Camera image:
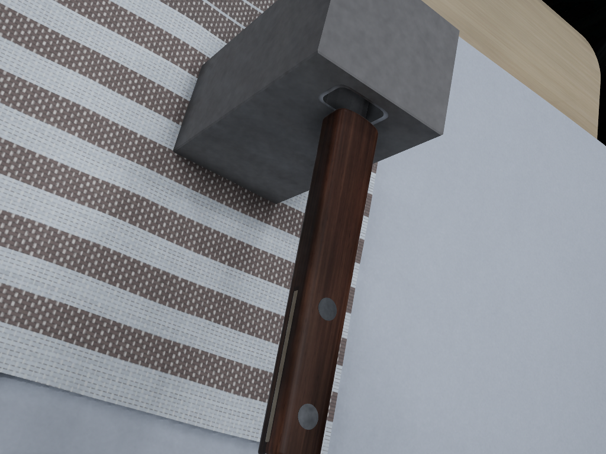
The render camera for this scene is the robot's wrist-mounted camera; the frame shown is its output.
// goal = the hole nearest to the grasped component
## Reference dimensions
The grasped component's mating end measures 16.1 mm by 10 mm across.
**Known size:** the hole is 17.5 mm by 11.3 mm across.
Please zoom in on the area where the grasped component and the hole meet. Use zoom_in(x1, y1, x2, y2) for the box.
zoom_in(230, 0, 500, 270)
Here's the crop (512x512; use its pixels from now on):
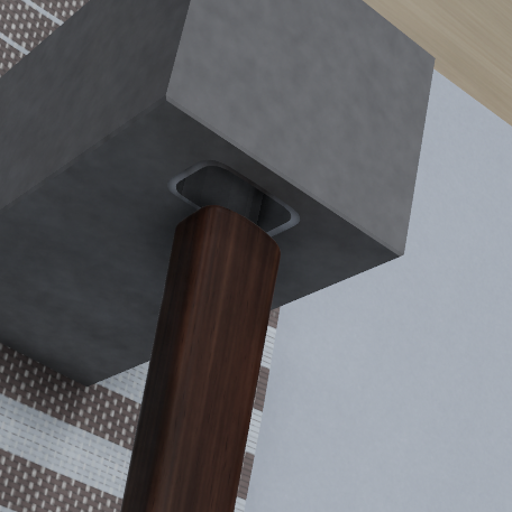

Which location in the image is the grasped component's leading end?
(230, 228)

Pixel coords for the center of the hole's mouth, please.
(233, 201)

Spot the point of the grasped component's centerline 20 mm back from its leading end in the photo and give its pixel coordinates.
(210, 335)

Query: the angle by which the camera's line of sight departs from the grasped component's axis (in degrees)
54

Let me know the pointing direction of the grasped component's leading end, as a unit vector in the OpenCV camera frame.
[0.19, -0.88, 0.45]

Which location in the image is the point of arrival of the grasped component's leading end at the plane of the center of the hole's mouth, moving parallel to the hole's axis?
(234, 211)

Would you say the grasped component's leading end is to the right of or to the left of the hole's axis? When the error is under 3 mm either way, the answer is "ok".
ok

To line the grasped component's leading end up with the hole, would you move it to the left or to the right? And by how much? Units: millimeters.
0.4 mm left

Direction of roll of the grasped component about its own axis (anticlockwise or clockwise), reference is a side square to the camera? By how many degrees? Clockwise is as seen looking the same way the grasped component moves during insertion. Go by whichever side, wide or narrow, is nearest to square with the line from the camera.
34° clockwise

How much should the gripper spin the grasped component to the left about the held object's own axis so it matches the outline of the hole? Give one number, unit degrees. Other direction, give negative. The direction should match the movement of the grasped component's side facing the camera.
0

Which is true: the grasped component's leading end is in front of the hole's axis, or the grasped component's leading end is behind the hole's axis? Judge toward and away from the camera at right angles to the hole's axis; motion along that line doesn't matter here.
Behind

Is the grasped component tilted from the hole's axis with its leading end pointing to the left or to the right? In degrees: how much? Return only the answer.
2° left

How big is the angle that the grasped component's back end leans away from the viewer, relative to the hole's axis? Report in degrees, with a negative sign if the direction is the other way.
-4

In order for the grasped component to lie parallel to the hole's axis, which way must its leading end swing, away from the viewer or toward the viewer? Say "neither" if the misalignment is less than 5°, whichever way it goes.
neither
